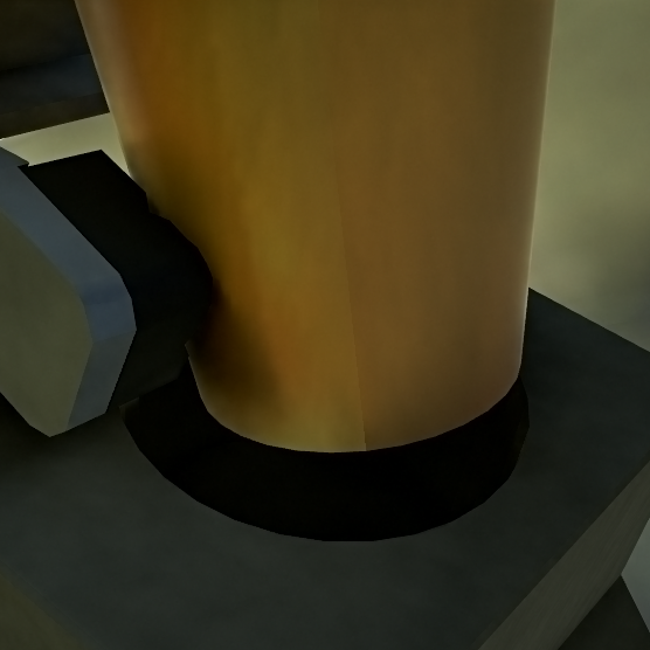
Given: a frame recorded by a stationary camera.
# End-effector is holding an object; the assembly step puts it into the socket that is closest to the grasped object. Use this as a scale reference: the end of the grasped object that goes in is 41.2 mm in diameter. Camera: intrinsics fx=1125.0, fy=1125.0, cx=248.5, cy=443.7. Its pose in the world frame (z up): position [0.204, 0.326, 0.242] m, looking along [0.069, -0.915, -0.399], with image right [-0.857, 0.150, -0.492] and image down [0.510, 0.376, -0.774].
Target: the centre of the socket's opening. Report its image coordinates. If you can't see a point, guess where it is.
[323, 381]
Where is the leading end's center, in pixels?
[356, 365]
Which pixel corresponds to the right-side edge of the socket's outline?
[529, 418]
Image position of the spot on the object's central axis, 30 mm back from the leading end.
[329, 86]
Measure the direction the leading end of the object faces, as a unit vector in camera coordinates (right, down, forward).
[0.14, 0.84, 0.52]
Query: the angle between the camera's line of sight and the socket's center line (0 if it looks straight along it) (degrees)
48°
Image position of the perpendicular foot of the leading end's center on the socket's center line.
[329, 344]
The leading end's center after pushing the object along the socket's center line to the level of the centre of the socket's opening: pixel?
[349, 401]
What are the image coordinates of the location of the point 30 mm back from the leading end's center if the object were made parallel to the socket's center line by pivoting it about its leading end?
[406, 113]
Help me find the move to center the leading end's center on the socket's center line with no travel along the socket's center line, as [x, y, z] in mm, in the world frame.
[1.4, -3.2, 2.4]
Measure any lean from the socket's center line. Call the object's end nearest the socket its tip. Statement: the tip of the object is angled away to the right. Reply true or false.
true
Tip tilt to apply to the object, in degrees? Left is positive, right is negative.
+15°
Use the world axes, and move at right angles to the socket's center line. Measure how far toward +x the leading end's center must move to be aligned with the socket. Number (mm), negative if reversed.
1
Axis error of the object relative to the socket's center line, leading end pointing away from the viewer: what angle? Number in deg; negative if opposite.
-11
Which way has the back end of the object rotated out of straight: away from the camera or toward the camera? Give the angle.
Away from the camera, 11°
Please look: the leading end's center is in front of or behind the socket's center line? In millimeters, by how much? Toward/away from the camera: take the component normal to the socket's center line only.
in front, 3 mm
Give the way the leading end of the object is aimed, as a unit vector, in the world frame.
[0.35, -0.14, -0.93]
